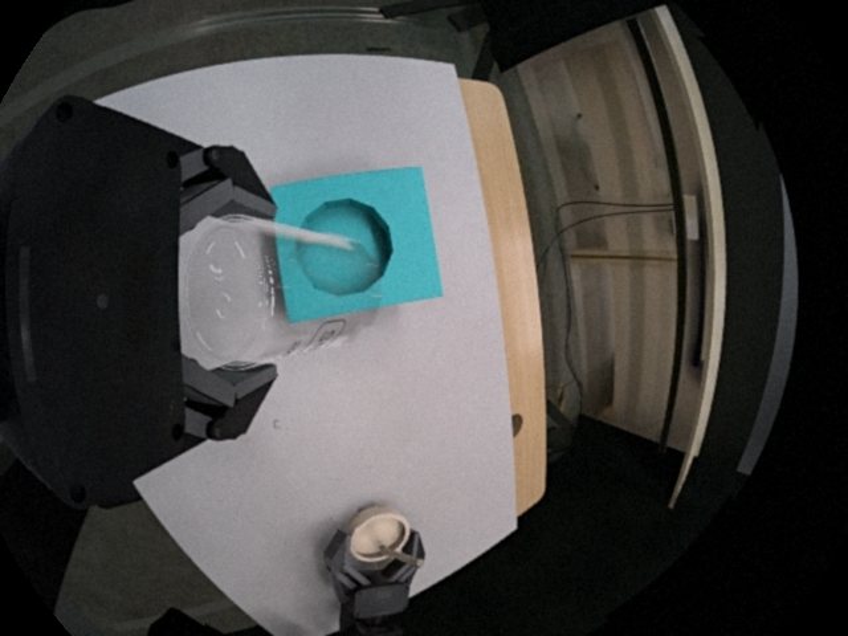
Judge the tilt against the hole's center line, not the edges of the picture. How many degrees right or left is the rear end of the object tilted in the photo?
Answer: 31° left.
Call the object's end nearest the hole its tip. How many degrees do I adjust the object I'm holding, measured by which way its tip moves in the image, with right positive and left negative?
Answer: -31°
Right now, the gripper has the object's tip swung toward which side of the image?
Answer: Right
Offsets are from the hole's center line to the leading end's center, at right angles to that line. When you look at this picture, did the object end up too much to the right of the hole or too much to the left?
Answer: left
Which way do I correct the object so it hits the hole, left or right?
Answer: right
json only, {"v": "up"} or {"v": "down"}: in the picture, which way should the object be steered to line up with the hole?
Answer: {"v": "up"}
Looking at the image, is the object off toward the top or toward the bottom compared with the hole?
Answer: It's off toward the bottom of the image.
